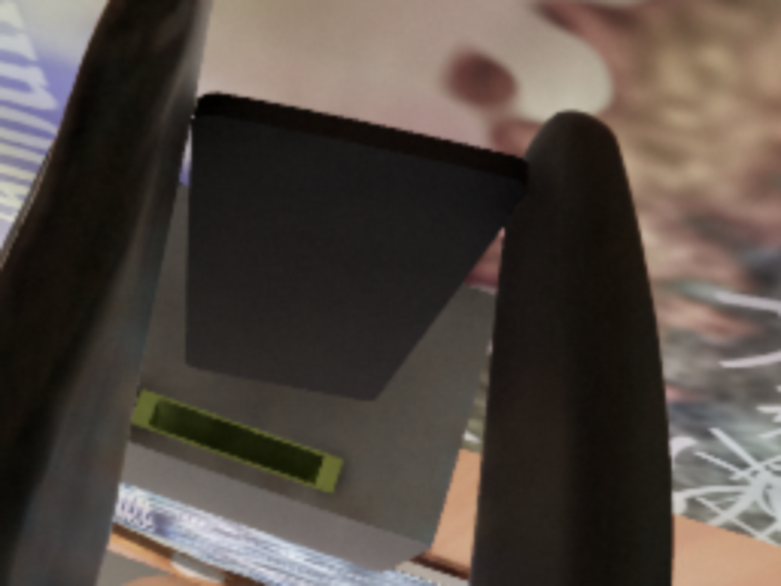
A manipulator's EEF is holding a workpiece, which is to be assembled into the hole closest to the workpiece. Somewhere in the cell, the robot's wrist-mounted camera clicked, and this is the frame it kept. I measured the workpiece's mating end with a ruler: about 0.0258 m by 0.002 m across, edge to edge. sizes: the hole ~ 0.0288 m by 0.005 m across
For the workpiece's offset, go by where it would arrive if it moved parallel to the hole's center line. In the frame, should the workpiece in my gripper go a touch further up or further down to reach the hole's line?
down

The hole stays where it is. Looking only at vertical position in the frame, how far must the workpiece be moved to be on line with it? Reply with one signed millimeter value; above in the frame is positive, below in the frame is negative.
-1.5 mm

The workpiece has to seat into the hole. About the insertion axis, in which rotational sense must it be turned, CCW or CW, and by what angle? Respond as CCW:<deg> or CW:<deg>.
CW:9

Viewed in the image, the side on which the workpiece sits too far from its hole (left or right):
Right

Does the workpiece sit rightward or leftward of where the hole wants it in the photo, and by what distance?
Rightward, 4.1 mm

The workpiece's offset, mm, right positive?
4.1 mm
